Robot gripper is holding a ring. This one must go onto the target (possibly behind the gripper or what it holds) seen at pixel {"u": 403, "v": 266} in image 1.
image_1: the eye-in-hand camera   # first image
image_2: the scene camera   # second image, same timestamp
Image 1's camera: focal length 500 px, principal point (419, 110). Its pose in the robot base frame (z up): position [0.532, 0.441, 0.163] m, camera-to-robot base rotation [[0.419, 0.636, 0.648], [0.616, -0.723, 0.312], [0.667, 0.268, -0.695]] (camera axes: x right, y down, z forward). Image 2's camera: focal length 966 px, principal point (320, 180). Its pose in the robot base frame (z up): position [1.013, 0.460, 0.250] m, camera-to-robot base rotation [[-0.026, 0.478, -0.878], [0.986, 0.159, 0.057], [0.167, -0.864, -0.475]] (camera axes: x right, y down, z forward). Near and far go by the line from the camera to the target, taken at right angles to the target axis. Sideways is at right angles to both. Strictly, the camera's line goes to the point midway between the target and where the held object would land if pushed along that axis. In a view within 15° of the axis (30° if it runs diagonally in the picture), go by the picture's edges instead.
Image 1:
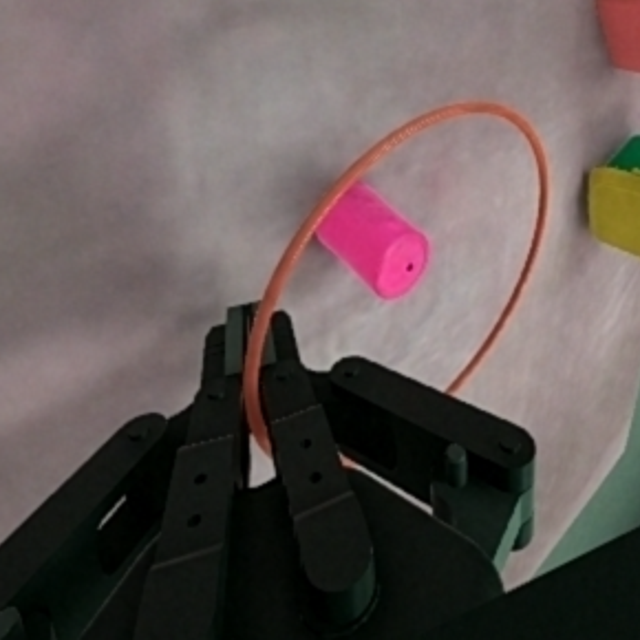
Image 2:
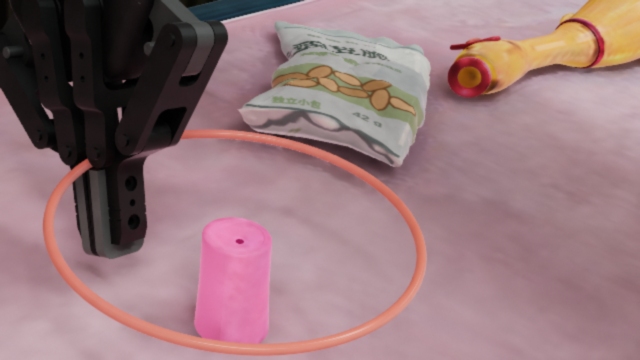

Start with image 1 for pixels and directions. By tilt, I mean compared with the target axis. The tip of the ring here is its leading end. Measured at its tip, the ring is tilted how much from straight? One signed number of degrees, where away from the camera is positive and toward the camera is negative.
-2.4°

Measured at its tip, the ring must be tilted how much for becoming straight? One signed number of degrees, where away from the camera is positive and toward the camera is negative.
+2.4°

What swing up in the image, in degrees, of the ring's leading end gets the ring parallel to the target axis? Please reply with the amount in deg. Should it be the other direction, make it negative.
-1.0

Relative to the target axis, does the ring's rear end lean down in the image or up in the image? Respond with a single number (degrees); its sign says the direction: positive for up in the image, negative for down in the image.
-1.0

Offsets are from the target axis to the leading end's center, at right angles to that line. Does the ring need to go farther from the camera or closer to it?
Closer to the camera, by 8.1 mm.

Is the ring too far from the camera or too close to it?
Too far from the camera, by 8.1 mm.
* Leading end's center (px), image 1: (427, 284)
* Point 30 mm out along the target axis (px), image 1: (461, 310)
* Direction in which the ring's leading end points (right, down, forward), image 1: [-0.68, -0.31, 0.67]
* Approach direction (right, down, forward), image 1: [-0.67, -0.27, 0.70]
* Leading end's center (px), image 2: (239, 229)
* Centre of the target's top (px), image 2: (237, 235)
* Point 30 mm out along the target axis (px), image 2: (247, 169)
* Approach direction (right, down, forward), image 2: [-0.17, 0.86, 0.48]
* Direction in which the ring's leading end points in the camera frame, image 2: [-0.15, 0.84, 0.51]
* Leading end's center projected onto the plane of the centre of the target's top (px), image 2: (236, 246)
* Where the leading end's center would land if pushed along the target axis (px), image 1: (413, 274)
